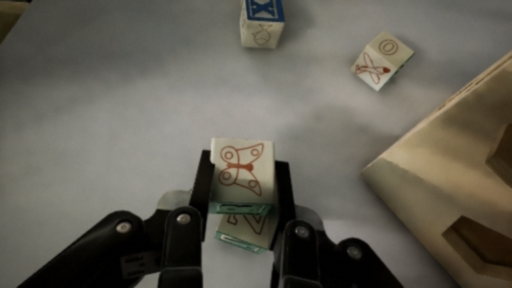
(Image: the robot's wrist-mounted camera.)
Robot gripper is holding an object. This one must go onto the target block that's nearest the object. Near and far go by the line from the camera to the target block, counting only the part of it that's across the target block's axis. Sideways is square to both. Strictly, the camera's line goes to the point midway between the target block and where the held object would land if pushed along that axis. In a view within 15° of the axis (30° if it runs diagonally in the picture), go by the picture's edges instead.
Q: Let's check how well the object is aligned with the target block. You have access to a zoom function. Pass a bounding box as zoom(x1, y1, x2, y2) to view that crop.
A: zoom(150, 98, 340, 288)
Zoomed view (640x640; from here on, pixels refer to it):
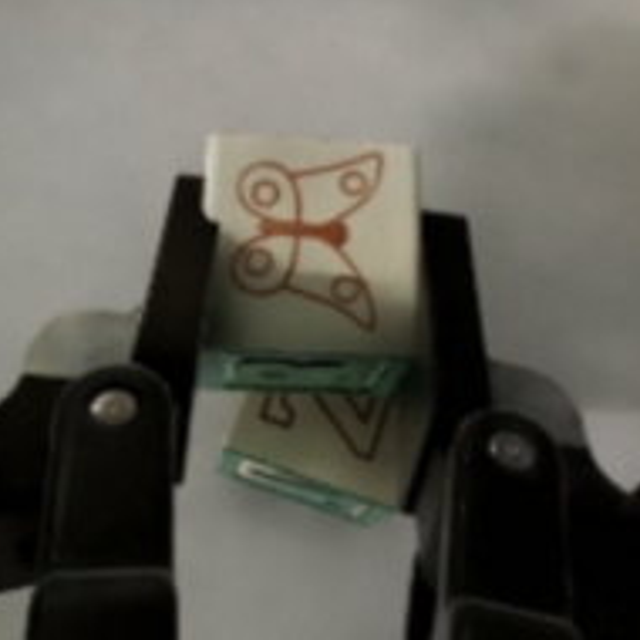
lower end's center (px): (295, 298)
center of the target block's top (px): (340, 386)
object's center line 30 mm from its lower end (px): (315, 240)
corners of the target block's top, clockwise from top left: (286, 269), (452, 330), (399, 513), (218, 447)
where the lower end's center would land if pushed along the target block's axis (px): (292, 309)
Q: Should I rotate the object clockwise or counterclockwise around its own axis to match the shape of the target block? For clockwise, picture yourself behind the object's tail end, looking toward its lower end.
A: clockwise
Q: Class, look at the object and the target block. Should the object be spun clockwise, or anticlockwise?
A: clockwise
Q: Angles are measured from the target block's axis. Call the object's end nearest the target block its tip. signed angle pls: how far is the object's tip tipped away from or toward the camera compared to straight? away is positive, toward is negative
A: +2°
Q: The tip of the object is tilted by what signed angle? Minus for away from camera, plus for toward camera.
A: -2°
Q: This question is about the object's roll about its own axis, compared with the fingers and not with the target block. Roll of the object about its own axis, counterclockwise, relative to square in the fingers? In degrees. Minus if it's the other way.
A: 5
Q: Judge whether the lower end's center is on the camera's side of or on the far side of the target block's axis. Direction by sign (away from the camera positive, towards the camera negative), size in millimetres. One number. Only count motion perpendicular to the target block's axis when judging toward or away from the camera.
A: 8.5
